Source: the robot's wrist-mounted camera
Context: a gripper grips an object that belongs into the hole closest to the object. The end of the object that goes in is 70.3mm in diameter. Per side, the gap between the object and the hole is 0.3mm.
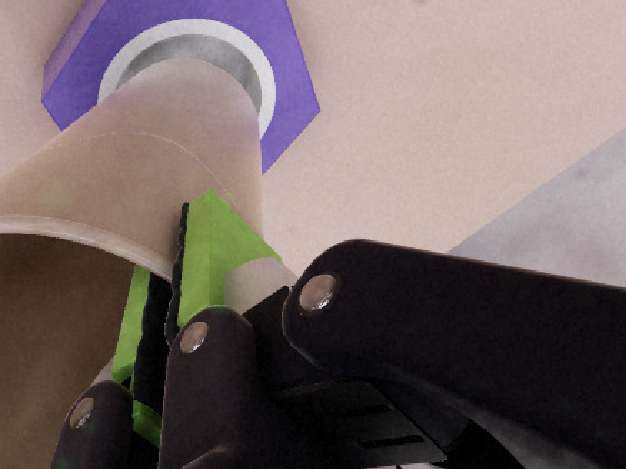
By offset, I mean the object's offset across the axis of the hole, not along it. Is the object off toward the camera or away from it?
away
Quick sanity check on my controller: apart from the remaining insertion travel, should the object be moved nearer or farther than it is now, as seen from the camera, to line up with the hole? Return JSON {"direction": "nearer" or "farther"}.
{"direction": "nearer"}
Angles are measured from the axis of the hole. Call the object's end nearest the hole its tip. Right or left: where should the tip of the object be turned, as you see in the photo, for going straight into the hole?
left
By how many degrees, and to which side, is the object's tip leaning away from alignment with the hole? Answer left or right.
16 degrees, right
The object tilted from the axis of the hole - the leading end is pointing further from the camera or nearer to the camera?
Further
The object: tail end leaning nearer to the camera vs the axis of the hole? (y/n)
Yes
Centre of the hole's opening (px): [188, 107]
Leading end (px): [186, 129]
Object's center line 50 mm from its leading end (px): [164, 177]
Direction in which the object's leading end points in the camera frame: [0.15, -0.45, 0.88]
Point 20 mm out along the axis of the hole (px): [195, 128]
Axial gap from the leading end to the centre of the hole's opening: 12 mm
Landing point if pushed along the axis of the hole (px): [182, 116]
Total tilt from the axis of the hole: 21°
